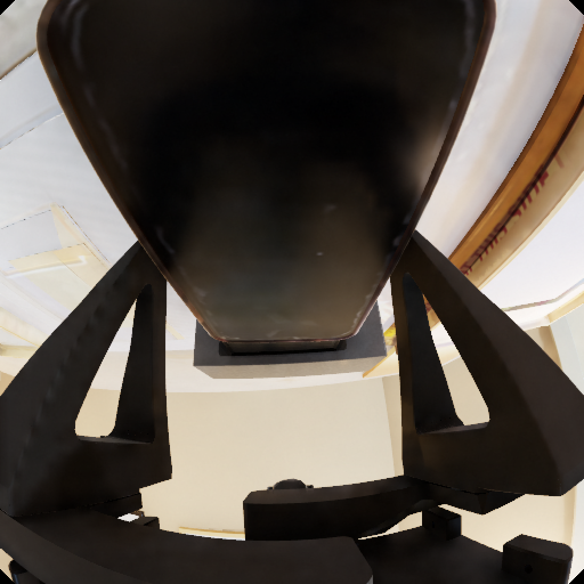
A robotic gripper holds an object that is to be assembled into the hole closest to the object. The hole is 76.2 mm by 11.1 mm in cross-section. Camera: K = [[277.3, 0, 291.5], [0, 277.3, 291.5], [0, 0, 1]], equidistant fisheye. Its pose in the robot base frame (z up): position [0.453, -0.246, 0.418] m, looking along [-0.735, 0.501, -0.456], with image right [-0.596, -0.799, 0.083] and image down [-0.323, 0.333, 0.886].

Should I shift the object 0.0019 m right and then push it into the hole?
No. That move goes the wrong way. Shift the object 0.0019 m left. Then guide it straight in.
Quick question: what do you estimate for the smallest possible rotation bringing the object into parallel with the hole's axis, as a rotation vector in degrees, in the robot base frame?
[0, -1, 0]
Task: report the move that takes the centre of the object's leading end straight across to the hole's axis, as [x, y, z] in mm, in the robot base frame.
[1.1, 1.6, 0.1]
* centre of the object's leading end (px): (284, 335)
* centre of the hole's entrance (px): (282, 345)
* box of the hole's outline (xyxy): [218, 333, 346, 356]
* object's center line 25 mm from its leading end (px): (282, 317)
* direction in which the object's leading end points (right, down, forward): [0.01, 0.47, 0.88]
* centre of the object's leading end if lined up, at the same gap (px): (280, 335)
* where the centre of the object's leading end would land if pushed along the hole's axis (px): (285, 344)
